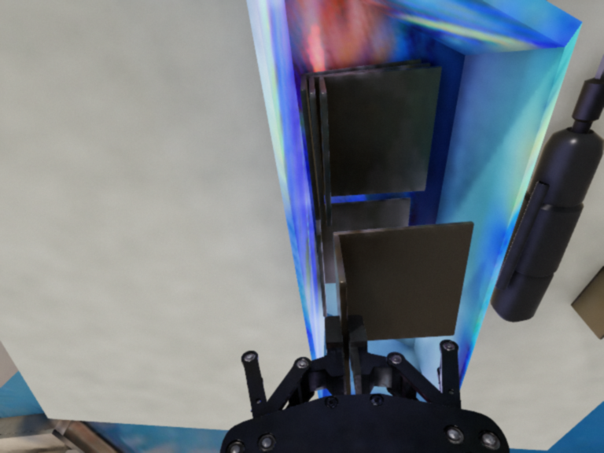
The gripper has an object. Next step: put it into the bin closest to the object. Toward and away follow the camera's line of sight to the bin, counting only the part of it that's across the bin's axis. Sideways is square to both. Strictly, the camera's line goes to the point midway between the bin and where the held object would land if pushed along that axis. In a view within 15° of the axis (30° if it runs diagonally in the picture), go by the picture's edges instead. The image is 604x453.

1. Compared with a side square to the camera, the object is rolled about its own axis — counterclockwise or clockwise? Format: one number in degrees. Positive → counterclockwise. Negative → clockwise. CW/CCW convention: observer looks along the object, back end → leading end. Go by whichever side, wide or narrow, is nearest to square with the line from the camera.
-17

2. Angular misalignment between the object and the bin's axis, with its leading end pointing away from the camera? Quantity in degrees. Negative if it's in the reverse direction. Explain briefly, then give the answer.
If it were straight, the object would be seen about 46° from end-on
It's seen about 43° from end-on
Its back end leans 46 - 43 = 3° towards the camera, so its leading end points away from the camera
=> +3

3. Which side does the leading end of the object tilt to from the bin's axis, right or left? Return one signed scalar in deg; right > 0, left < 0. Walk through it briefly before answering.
Leading end at (398, 286)
30 mm back along its center line: (412, 327)
If it were straight, that would be at (411, 330)
The difference has a component of 1.8 px right
At about 2.09 px/mm, that's 1.8 / 2.09 = 0.9 mm
Its back end leans asin(0.9 / 30) = 2° that way, so its leading end points left
=> -2

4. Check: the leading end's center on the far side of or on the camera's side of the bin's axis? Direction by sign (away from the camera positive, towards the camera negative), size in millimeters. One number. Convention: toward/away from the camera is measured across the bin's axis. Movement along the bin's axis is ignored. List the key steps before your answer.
Leading end at (398, 286), bin at (400, 287)
Gap along the axis ≈ 4.7 mm
Pushed straight in, it lands at (396, 280)
Its miss has a component of 7.9 px towards the camera
Scale that way ≈ 1.23 px/mm
Offset = 7.9 / 1.23 = 6.4 mm
=> -6.4

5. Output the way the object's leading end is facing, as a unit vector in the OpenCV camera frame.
[0.01, -0.51, 0.86]

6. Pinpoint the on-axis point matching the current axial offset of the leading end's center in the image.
(402, 293)
